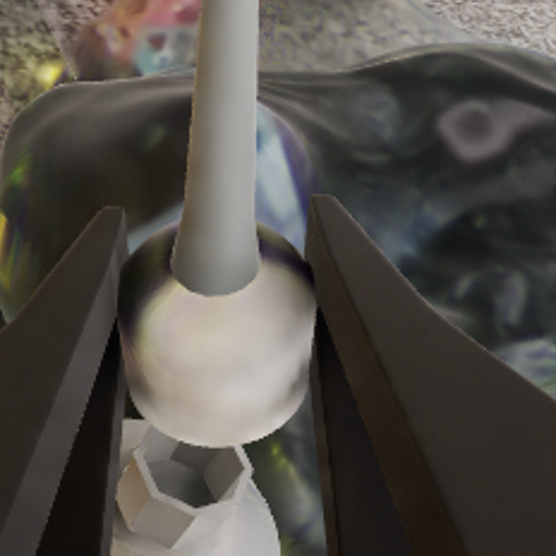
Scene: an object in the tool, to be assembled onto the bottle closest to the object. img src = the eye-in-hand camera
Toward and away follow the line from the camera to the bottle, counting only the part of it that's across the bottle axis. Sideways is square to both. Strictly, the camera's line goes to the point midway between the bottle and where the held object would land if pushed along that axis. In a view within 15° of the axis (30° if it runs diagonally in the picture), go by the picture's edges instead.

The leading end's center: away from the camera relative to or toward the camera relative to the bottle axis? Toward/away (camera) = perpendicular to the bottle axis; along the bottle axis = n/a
toward
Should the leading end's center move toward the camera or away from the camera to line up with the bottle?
away
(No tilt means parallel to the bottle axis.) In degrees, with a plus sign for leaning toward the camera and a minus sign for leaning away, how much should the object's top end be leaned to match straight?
-9°
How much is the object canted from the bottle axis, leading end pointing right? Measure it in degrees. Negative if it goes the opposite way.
17
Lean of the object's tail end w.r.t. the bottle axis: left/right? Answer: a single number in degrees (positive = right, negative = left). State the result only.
-17
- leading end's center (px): x=217, y=371
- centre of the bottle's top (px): x=194, y=463
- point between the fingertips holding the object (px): x=216, y=237
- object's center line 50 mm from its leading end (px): x=212, y=82
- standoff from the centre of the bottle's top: 27 mm
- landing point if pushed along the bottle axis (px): x=163, y=459
